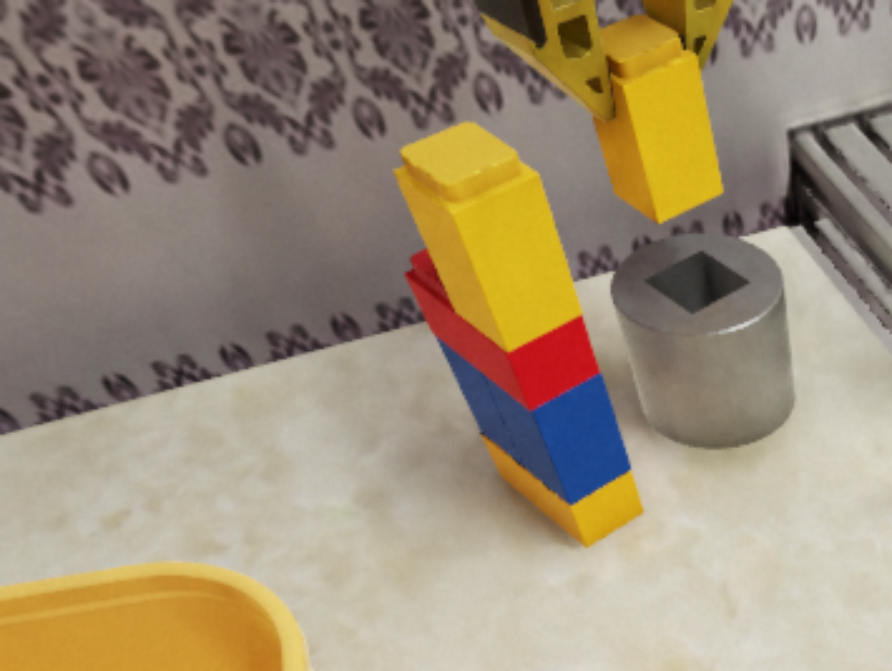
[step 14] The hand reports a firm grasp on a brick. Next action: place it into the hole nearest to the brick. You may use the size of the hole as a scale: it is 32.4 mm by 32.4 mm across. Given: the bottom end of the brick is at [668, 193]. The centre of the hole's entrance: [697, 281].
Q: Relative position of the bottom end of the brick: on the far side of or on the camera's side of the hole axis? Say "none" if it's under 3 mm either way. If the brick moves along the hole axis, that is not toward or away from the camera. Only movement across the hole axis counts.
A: Far side

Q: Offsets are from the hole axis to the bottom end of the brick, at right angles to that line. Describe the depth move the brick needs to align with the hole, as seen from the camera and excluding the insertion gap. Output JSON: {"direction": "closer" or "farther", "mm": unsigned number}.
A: {"direction": "closer", "mm": 10.1}

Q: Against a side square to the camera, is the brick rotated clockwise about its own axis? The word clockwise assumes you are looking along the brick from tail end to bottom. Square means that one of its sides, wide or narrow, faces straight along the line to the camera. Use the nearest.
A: No

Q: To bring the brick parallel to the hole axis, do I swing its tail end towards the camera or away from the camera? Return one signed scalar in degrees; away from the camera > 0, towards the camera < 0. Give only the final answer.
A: -1

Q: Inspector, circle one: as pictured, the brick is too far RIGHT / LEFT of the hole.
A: Left

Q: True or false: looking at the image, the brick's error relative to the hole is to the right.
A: False
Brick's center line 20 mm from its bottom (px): [652, 125]
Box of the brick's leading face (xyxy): [614, 163, 724, 224]
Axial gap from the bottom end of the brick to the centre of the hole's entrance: 25.4 mm
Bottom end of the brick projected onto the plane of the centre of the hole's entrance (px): [684, 268]
